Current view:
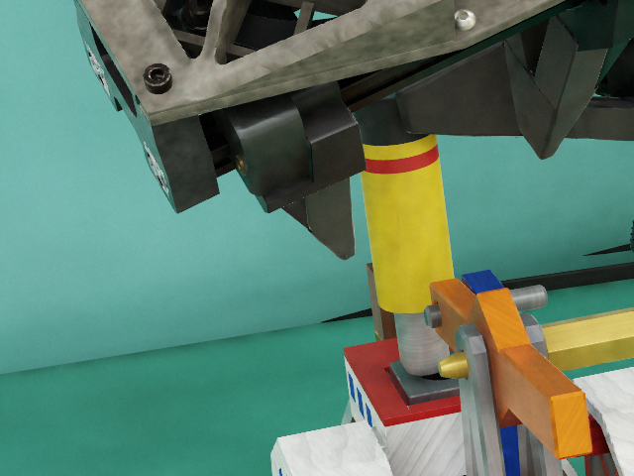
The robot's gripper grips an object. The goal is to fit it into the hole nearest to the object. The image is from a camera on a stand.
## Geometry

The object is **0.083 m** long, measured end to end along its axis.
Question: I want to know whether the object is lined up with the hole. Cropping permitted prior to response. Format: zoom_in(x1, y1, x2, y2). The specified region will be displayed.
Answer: zoom_in(240, 180, 510, 450)
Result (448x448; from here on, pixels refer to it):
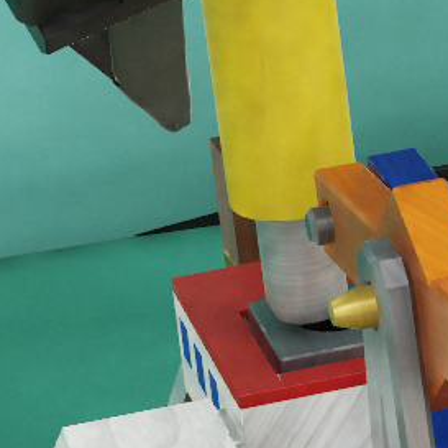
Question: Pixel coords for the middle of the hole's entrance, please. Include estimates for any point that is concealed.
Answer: (335, 313)
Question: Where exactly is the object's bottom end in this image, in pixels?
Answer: (308, 309)
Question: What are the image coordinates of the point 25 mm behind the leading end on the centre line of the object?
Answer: (291, 174)
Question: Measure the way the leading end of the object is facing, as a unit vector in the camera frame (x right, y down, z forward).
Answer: [0.14, 0.93, 0.34]
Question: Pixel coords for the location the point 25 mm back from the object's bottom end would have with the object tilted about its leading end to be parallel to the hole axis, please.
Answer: (293, 173)
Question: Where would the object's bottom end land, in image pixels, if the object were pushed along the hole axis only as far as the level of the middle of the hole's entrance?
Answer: (310, 320)
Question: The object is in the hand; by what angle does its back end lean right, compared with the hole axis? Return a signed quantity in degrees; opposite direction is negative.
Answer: -1
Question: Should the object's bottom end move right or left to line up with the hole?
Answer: right
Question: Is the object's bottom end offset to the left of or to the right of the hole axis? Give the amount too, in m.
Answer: 0.004 m left
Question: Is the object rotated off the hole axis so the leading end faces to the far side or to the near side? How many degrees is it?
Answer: 0°
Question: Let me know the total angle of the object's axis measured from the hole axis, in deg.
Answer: 1
